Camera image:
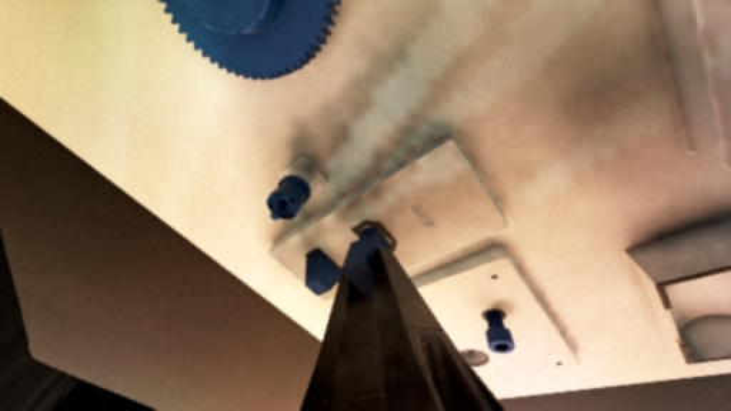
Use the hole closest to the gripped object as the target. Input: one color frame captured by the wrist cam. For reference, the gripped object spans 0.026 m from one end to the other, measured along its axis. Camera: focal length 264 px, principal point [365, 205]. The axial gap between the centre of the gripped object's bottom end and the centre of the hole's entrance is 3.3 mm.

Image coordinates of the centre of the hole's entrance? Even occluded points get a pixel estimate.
[376, 238]
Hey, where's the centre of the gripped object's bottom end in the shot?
[378, 239]
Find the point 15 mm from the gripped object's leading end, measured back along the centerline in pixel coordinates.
[372, 262]
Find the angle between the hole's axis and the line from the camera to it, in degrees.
42°
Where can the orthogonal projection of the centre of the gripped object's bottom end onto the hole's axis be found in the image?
[375, 242]
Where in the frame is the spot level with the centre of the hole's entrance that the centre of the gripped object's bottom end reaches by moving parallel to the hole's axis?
[378, 235]
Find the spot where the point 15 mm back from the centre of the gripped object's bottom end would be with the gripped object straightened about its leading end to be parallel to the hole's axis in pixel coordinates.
[373, 262]
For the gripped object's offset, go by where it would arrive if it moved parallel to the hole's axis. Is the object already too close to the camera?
Yes
